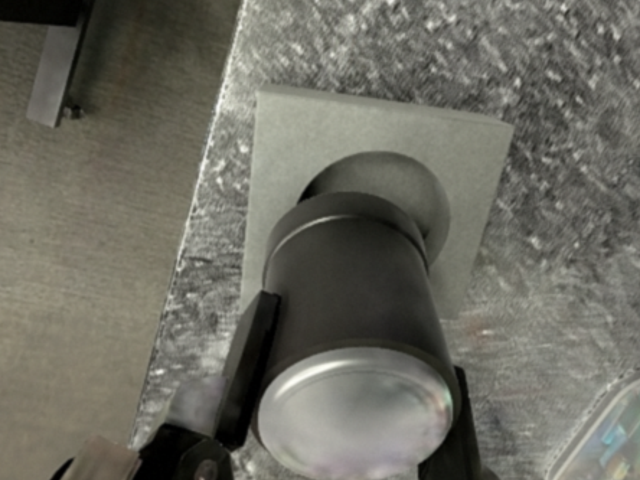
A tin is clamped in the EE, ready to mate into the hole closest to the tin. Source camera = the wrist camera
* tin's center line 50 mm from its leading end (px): (352, 358)
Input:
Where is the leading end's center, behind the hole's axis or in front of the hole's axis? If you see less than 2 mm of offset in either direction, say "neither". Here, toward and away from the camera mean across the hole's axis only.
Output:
behind
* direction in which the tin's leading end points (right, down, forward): [-0.04, -0.39, 0.92]
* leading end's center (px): (344, 261)
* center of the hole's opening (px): (373, 227)
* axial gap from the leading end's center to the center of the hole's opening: 10.0 mm
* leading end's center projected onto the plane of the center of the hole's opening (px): (342, 249)
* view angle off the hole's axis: 32°
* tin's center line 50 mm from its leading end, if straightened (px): (363, 348)
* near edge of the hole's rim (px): (352, 154)
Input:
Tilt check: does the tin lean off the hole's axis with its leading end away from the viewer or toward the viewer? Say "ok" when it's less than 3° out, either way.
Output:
toward
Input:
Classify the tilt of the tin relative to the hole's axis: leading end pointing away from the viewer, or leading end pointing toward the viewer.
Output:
toward
